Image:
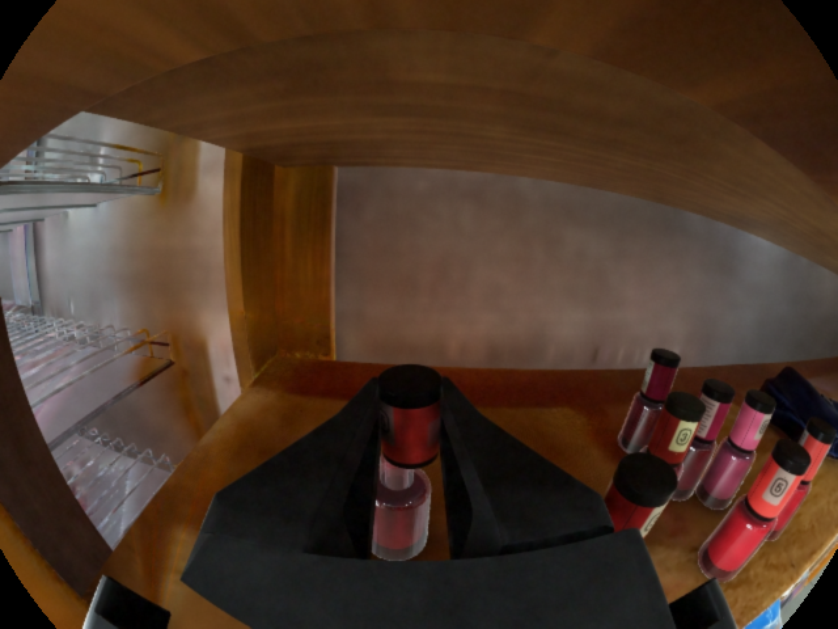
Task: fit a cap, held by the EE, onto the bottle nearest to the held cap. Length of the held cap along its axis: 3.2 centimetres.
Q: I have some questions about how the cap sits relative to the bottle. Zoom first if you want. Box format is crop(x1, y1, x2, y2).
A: crop(360, 360, 510, 510)
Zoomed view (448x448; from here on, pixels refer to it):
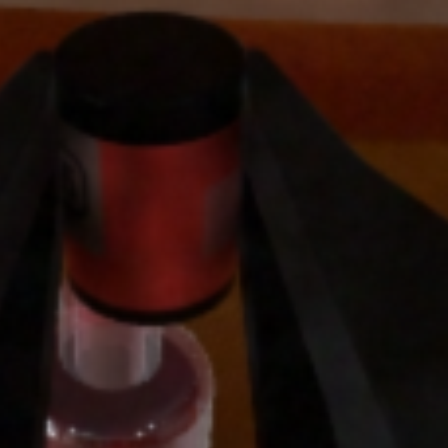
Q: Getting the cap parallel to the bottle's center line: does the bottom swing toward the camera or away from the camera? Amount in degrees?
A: toward, 1.4°
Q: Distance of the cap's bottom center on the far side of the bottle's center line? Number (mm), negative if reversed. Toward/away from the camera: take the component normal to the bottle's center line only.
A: 3
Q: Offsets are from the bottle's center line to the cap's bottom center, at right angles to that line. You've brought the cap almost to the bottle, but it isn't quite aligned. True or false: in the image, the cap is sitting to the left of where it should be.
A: False
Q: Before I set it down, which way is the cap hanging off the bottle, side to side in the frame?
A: Right
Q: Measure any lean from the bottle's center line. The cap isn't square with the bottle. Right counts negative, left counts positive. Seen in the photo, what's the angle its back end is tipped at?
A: 3.1°
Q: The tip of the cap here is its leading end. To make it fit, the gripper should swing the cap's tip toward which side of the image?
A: Left
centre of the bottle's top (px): (112, 292)
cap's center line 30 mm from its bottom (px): (149, 64)
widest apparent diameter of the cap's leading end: 171 px
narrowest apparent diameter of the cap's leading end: 109 px
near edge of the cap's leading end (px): (150, 326)
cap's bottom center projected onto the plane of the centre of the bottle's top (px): (150, 280)
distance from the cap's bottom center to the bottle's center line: 6 mm
